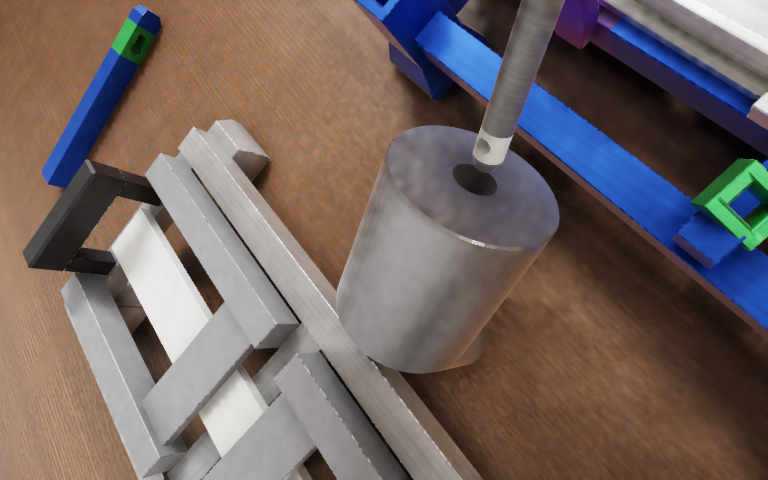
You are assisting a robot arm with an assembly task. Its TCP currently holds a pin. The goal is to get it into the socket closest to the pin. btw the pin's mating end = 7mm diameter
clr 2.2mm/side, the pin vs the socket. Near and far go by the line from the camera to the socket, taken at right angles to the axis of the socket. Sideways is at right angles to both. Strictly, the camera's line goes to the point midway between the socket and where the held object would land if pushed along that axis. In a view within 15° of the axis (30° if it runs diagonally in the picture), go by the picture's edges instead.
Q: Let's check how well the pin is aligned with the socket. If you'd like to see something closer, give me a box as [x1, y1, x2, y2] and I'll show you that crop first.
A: [430, 50, 590, 210]
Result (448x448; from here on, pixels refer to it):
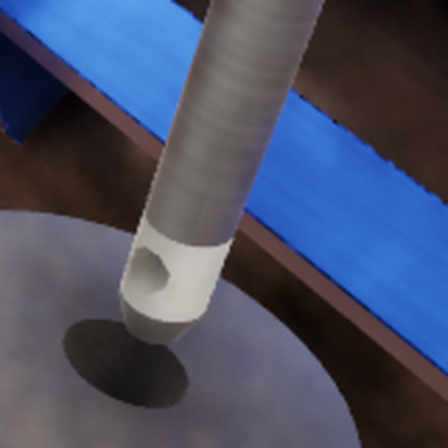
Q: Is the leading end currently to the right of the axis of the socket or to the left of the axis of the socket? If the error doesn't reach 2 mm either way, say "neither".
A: neither
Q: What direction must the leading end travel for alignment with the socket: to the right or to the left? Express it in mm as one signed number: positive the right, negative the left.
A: -1
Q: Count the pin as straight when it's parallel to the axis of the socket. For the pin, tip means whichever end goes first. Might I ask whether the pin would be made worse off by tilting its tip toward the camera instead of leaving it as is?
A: No
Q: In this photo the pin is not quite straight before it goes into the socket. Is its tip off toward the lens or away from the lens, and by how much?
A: Away from the lens, 6°
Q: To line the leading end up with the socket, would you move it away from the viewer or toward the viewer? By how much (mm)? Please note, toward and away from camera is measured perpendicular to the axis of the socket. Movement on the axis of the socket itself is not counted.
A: 0 mm
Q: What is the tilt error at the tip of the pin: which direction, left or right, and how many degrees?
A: Right, 8°
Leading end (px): (151, 328)
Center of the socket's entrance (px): (126, 362)
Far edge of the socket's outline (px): (143, 331)
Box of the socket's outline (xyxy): [62, 319, 189, 408]
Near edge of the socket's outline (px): (108, 395)
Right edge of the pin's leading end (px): (184, 341)
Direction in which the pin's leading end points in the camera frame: [-0.12, 0.67, 0.73]
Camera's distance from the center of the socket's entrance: 11.6 cm
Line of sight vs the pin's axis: 54°
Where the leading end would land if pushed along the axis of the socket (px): (130, 367)
